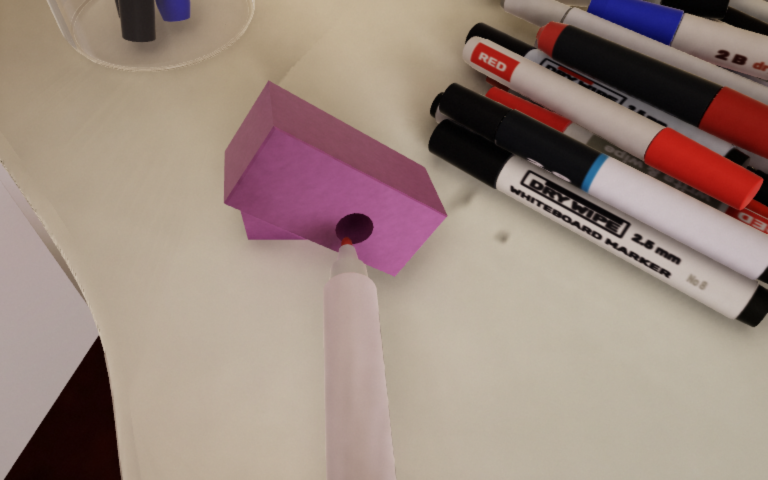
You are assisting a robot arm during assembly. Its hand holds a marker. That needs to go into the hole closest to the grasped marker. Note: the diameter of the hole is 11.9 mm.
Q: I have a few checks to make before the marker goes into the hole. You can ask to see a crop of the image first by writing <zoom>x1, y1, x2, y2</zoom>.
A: <zoom>250, 200, 400, 350</zoom>
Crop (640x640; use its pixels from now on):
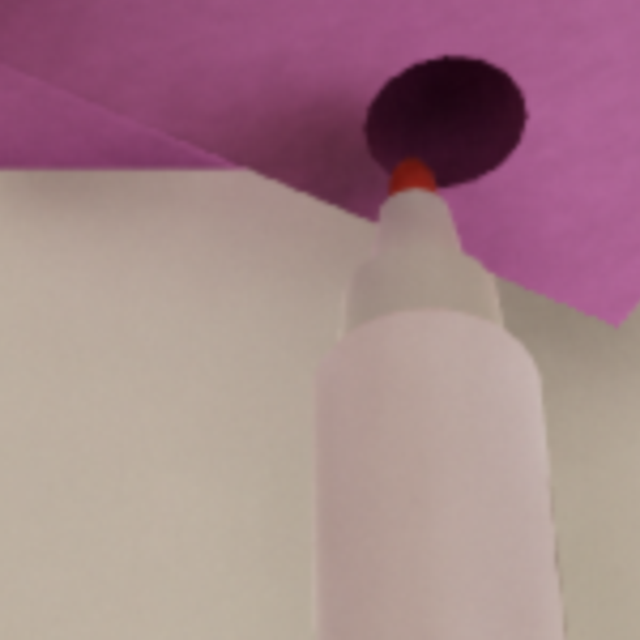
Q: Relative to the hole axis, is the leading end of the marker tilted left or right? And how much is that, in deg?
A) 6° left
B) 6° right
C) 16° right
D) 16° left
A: B
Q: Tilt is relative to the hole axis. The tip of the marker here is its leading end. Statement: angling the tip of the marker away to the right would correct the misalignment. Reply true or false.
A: false
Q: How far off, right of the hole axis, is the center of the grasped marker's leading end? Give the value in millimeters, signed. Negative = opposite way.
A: -3.1
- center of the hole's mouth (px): [446, 123]
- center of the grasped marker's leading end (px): [410, 161]
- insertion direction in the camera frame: [-0.19, -0.61, 0.77]
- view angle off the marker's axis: 40°
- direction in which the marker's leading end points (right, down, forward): [-0.09, -0.64, 0.76]
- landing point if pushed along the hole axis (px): [403, 131]
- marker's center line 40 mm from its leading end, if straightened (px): [506, 565]
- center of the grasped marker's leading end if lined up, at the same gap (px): [453, 153]
